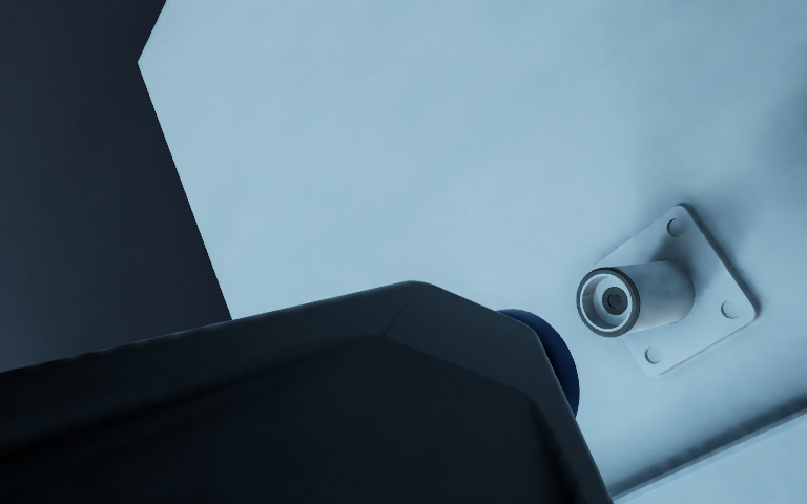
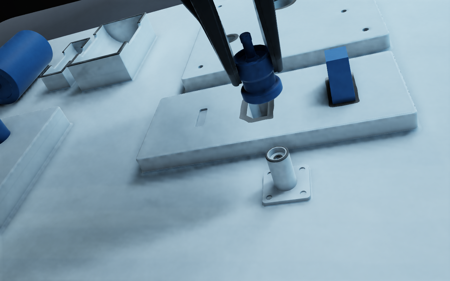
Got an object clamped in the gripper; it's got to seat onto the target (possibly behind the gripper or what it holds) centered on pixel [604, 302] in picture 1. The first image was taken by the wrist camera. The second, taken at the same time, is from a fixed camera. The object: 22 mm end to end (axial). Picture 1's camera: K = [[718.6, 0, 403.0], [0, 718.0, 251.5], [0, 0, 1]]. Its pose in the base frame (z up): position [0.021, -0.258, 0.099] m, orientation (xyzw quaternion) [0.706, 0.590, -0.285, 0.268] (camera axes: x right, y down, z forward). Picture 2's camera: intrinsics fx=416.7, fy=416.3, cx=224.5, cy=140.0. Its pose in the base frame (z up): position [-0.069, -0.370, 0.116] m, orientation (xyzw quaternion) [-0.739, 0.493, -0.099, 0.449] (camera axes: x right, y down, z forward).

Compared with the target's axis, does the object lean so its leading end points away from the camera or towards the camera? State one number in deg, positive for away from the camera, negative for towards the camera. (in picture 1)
1
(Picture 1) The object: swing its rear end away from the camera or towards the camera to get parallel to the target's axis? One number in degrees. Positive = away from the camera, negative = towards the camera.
1
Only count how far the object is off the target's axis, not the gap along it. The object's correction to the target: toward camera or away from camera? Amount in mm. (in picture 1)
Away from camera, 1.8 mm.
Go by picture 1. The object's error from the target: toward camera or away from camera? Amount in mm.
Toward camera, 1.8 mm.
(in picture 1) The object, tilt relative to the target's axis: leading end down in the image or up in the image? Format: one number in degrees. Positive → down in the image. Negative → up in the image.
1
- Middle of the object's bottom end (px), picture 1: [519, 380]
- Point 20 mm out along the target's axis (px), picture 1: [499, 321]
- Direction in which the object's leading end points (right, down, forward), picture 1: [0.71, -0.03, 0.70]
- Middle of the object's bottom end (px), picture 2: [262, 92]
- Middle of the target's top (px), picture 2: [276, 153]
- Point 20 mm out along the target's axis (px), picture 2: [262, 107]
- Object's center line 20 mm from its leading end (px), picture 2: [245, 38]
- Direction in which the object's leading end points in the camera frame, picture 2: [0.31, 0.75, 0.58]
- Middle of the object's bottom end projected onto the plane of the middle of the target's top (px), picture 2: [277, 141]
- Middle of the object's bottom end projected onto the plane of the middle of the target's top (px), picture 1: [632, 349]
